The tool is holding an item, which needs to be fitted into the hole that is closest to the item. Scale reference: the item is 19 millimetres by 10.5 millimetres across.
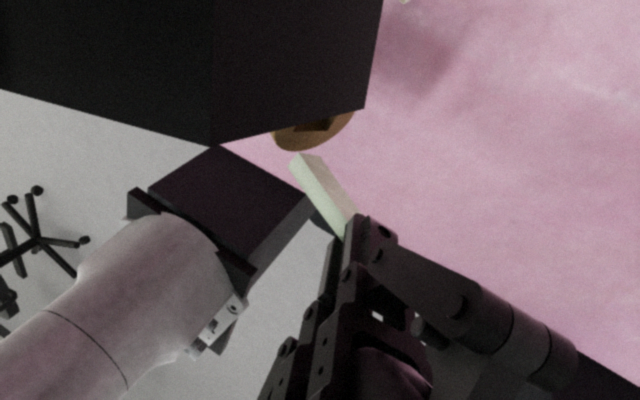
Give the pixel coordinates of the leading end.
(303, 161)

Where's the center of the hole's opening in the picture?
(317, 120)

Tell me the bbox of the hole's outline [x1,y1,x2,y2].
[292, 109, 341, 132]

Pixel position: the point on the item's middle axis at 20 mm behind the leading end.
(325, 189)

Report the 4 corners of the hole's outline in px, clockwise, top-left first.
(305, 109), (341, 109), (327, 130), (292, 132)

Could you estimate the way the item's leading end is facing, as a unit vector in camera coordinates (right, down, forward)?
[-0.56, -0.74, 0.38]

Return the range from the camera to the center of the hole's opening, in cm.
21.1 cm

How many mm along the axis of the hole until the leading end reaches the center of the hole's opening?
15.7 mm

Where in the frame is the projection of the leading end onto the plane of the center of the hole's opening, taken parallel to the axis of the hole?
(290, 138)

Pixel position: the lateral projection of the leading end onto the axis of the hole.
(331, 143)

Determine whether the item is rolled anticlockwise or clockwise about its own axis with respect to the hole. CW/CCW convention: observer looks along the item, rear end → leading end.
clockwise

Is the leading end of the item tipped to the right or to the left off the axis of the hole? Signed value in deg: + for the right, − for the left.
-7

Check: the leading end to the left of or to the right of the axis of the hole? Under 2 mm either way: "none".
left

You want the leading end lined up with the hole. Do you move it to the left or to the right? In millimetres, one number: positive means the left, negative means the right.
-16.7

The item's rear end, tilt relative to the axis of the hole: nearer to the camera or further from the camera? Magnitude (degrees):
0 degrees

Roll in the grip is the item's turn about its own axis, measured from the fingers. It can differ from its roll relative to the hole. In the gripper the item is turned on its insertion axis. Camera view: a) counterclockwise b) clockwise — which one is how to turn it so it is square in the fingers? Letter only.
a

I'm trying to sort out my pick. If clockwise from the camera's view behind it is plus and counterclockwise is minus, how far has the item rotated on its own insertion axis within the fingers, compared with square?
8°
